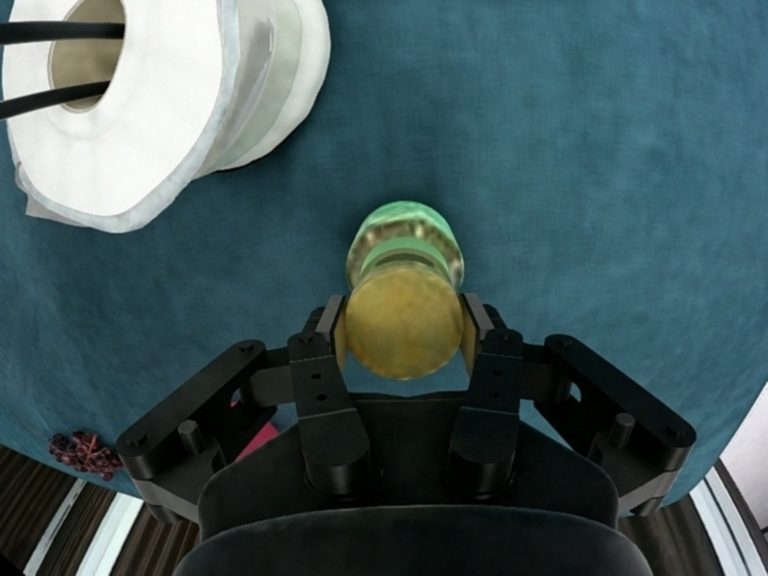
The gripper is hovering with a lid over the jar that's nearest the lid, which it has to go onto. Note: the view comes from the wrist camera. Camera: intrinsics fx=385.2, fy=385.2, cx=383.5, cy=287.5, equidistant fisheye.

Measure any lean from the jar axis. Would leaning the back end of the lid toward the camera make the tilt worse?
Yes
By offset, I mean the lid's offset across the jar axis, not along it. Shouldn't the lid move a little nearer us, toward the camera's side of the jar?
Yes
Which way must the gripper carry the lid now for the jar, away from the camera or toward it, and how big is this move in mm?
Toward the camera, 3.5 mm.
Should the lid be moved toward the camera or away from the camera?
toward the camera
